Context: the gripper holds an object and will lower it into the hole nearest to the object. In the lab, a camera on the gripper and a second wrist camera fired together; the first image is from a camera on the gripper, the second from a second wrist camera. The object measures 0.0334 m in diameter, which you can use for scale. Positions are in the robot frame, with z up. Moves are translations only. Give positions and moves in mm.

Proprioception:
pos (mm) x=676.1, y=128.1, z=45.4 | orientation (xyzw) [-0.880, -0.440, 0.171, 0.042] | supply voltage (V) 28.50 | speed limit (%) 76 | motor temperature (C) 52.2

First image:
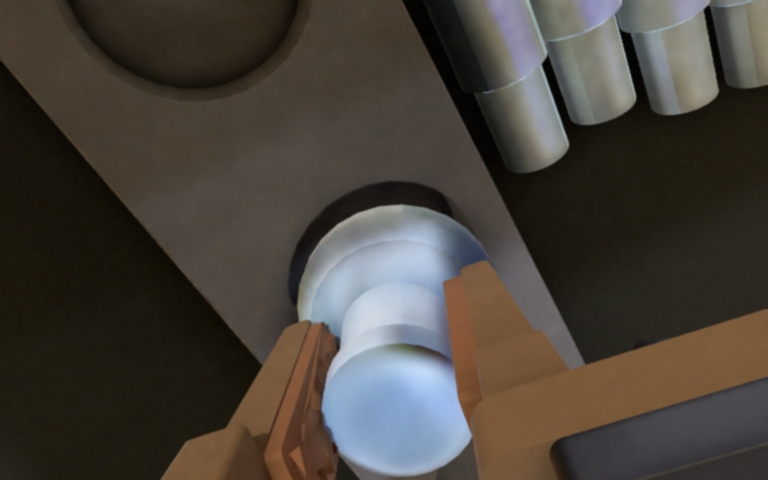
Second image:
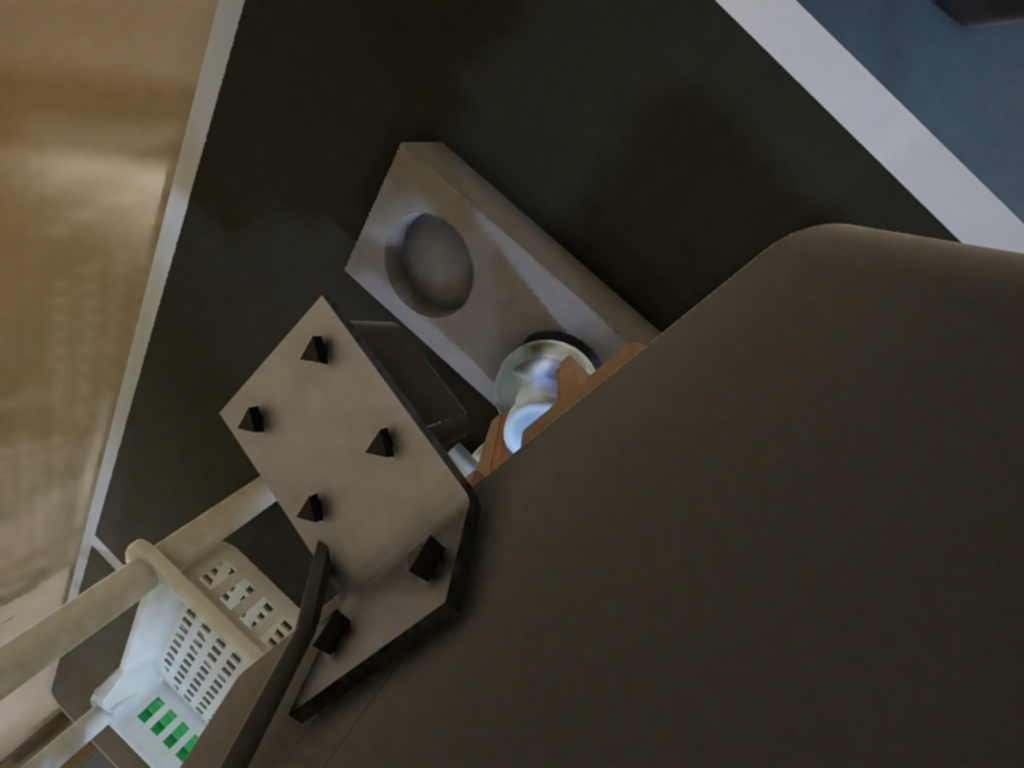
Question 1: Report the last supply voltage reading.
28.50 V
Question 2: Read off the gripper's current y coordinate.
128.1
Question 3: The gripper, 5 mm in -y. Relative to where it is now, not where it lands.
x=0.0, y=-5.0, z=0.0
